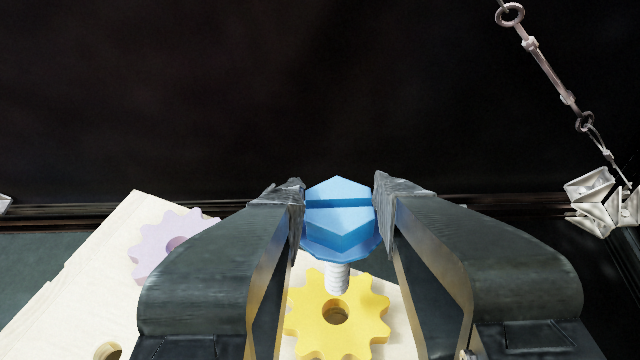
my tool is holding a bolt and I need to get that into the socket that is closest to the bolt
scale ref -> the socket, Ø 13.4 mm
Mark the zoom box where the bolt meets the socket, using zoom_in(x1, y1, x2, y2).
zoom_in(280, 210, 410, 340)
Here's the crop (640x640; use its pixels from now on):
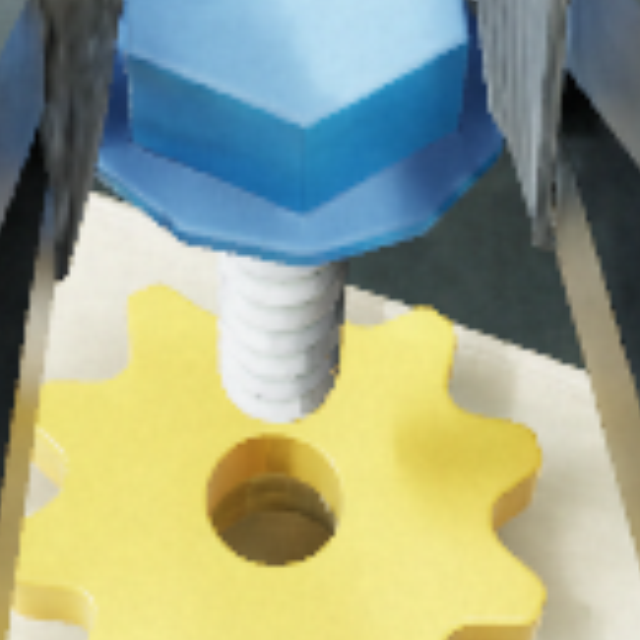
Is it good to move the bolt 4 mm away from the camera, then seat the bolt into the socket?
No. That move goes the wrong way. Move the bolt 4 mm toward the camera. Then slide it straight in.
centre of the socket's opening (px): (274, 498)
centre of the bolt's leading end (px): (280, 368)
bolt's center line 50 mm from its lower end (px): (289, 41)
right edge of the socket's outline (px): (343, 502)
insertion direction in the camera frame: [0.01, 0.66, 0.75]
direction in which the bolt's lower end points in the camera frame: [0.02, 0.67, 0.74]
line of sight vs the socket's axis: 24°
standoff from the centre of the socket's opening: 19 mm
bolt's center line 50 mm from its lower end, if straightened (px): (295, 48)
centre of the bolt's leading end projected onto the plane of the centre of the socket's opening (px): (276, 458)
